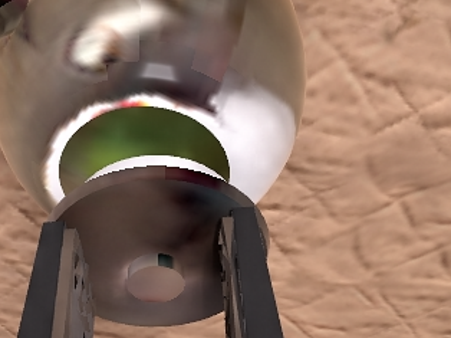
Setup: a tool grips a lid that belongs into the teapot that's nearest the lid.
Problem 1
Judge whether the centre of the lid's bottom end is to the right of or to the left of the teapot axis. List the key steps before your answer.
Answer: Leading end at (155, 217), teapot at (144, 175)
Gap along the axis ≈ 17.4 mm
Pushed straight in, it lands at (157, 164)
Its miss has a component of 12.3 px right
Scale that way ≈ 4.35 px/mm
Offset = 12.3 / 4.35 = 2.8 mm
Final answer: right
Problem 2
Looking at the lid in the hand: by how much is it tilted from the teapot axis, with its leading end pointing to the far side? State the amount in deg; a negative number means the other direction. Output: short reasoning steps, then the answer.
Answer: If it were straight, the lid would be seen about 43° from end-on
It's seen about 47° from end-on
Its tail end leans 47 - 43 = 4° to the far side, so its leading end points to the near side
Final answer: -4
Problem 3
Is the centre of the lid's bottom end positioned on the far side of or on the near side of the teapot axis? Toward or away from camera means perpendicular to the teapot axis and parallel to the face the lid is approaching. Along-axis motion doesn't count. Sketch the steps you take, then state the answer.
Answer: Leading end at (155, 217), teapot at (144, 175)
Gap along the axis ≈ 17.4 mm
Pushed straight in, it lands at (157, 164)
Its miss has a component of 11.4 px to the near side
Scale that way ≈ 3.36 px/mm
Offset = 11.4 / 3.36 = 3.4 mm
Final answer: near side
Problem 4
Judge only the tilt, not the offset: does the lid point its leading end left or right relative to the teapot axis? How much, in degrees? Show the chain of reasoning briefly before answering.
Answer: Leading end at (155, 217)
10 mm back along its center line: (156, 254)
If it were straight, that would be at (155, 252)
The difference has a component of 1.0 px right
At about 5.01 px/mm, that's 1.0 / 5.01 = 0.2 mm
Its tail end leans asin(0.2 / 10) = 1° that way, so its leading end points left
Final answer: 1° left
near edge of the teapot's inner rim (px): (146, 105)
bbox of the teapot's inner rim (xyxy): [58, 105, 230, 237]
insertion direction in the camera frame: [0.00, -0.57, 0.82]
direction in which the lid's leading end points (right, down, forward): [-0.02, -0.61, 0.79]
